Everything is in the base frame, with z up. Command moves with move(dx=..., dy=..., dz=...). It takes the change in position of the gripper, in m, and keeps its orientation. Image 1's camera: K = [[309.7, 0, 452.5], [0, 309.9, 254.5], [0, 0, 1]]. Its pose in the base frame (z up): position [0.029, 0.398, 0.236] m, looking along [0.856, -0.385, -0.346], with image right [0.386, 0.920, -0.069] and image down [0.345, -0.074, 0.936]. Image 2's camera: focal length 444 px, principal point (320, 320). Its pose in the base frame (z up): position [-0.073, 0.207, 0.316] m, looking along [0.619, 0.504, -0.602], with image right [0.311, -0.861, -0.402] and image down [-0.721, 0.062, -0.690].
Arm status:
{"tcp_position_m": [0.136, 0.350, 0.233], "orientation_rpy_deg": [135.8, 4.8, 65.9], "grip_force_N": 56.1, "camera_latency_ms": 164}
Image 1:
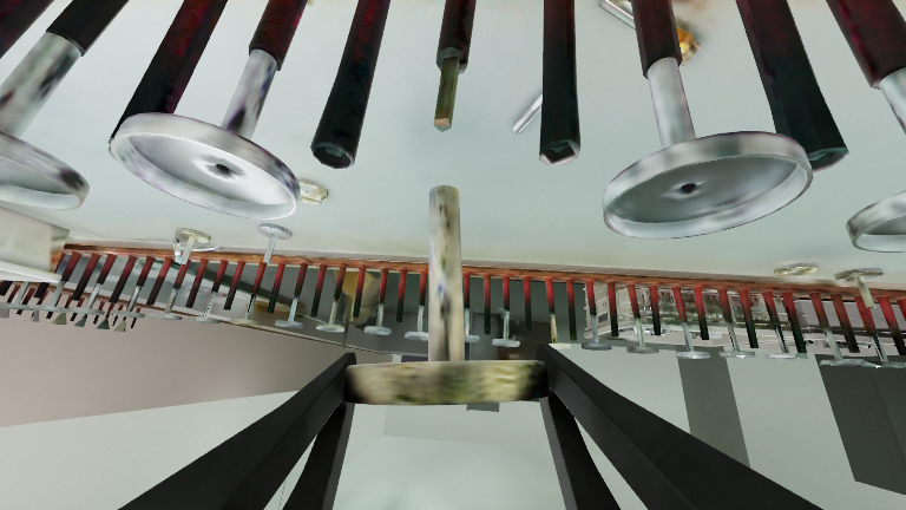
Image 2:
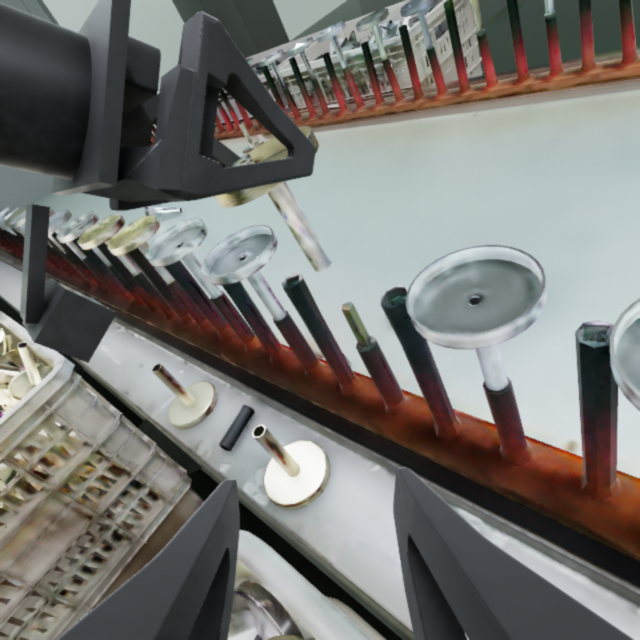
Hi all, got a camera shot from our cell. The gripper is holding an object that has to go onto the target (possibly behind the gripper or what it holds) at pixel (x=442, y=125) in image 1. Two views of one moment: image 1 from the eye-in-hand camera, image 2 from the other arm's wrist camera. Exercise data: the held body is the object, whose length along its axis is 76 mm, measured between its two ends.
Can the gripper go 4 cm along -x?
move(dx=-0.040, dy=0.000, dz=0.000)
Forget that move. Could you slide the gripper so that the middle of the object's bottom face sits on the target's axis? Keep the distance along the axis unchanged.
move(dx=-0.002, dy=-0.003, dz=0.000)
